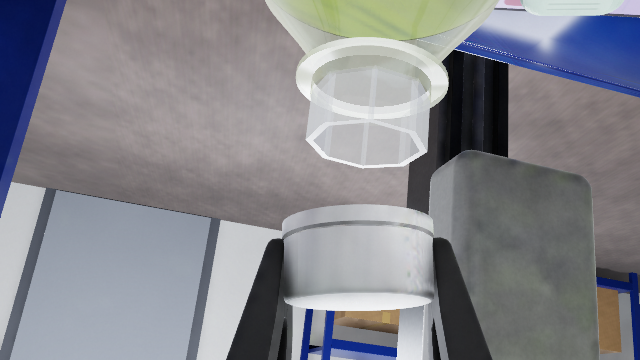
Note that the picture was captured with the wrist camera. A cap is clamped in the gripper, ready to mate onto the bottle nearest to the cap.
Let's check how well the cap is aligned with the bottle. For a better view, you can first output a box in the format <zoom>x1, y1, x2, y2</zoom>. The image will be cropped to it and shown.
<zoom>250, 70, 500, 320</zoom>
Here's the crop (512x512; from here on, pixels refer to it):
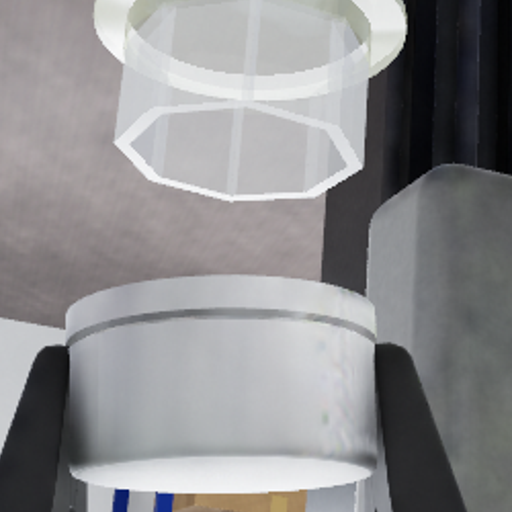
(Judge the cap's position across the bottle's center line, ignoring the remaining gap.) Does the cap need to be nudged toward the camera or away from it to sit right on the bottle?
Toward it
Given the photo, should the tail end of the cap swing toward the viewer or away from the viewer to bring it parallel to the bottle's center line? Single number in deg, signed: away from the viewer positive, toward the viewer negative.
-2
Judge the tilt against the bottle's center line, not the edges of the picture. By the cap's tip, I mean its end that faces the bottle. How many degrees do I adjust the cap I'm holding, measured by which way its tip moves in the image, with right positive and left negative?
6°
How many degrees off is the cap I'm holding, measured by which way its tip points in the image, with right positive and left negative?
-6°
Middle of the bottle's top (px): [236, 154]
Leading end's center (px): [219, 317]
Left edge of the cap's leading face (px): [66, 319]
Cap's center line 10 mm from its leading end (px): [221, 416]
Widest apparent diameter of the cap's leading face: 307 px
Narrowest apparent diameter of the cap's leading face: 76 px
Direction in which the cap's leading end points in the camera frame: [0.00, -0.95, 0.31]
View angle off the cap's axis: 76 degrees
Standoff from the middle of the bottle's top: 15 mm
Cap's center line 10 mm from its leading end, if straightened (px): [210, 414]
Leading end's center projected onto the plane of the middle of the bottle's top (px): [231, 183]
